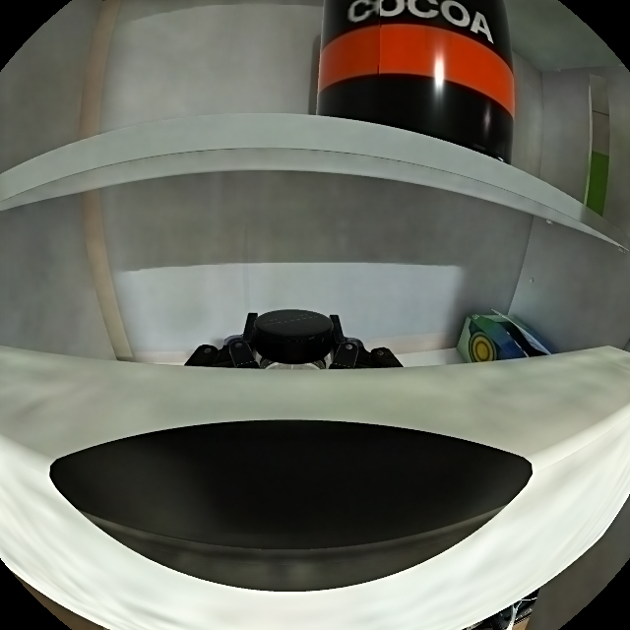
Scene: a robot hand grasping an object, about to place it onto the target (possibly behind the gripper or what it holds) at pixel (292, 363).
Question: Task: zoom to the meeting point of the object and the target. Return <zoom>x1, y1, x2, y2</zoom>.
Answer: <zoom>220, 270, 350, 400</zoom>
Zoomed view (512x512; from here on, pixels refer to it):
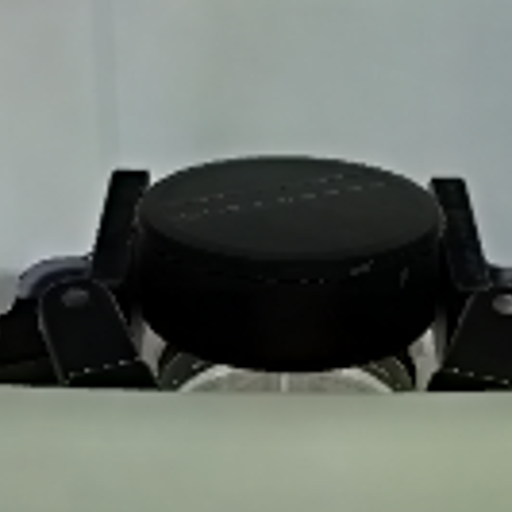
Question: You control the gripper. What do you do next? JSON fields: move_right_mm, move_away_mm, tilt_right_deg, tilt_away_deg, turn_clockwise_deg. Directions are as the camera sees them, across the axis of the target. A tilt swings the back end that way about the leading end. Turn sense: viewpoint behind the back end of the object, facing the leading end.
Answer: {"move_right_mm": -0.1, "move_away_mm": -13.8, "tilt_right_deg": 0, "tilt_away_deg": -9, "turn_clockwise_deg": 0}
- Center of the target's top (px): (286, 370)
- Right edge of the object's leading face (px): (436, 303)
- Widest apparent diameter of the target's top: 278 px
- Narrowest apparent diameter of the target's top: 172 px
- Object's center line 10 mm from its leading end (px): (289, 250)
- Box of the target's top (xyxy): [148, 292, 426, 465]
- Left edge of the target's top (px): (147, 366)
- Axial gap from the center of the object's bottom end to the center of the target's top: 5 mm
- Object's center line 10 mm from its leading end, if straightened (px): (288, 254)
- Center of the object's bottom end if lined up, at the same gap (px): (286, 345)
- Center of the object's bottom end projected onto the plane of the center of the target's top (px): (287, 324)
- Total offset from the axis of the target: 14 mm
